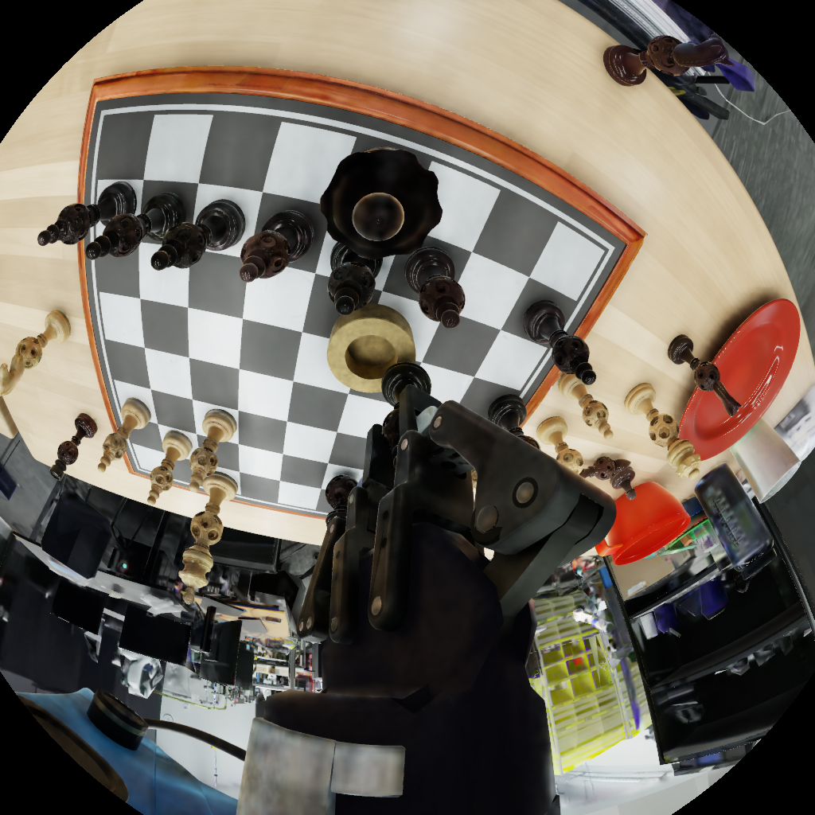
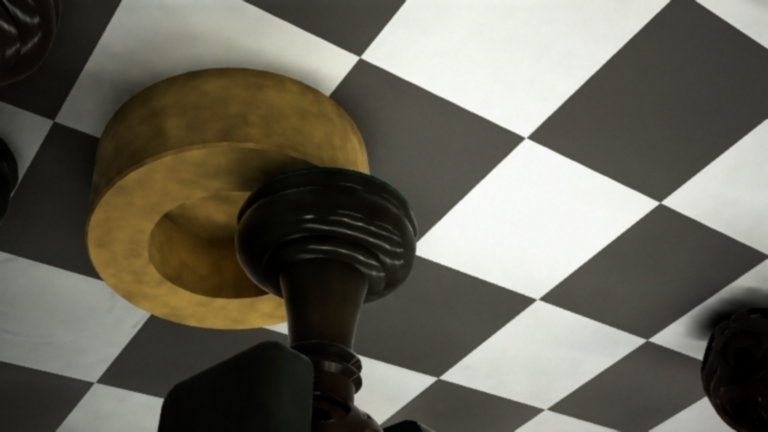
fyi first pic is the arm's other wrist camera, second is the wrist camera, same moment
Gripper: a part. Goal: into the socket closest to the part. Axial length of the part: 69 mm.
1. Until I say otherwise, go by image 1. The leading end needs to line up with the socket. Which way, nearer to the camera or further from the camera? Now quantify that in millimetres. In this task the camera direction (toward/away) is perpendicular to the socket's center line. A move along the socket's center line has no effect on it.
12.5 mm nearer
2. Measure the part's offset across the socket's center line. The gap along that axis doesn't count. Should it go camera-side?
Yes.
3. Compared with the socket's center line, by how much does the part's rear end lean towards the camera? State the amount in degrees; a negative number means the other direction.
7
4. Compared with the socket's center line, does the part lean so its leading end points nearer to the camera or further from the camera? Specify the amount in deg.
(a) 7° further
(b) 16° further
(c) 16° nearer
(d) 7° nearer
a
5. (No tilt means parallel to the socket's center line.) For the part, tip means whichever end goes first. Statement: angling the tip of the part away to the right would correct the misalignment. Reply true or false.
false
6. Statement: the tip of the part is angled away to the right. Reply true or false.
true
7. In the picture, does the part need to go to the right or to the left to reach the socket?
It needs to go to the left.
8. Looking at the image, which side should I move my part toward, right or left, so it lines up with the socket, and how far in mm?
Left, 19.5 mm
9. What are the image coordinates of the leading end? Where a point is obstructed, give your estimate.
(406, 383)
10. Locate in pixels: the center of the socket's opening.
(371, 358)
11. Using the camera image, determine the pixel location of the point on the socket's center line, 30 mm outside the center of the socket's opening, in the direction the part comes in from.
(370, 390)
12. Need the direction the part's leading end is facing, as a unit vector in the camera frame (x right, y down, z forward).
[0.02, -0.57, 0.82]
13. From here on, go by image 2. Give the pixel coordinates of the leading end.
(327, 221)
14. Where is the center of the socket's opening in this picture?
(234, 248)
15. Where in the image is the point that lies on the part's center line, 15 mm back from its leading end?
(320, 299)
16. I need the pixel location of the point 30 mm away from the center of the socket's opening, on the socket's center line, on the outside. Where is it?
(233, 394)
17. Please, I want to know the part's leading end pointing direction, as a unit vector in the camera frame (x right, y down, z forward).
[0.03, -0.79, 0.62]
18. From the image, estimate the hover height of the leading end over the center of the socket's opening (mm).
9.0
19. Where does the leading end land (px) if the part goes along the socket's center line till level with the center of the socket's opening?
(324, 181)
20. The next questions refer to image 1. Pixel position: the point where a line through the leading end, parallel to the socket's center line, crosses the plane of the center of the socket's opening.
(405, 373)
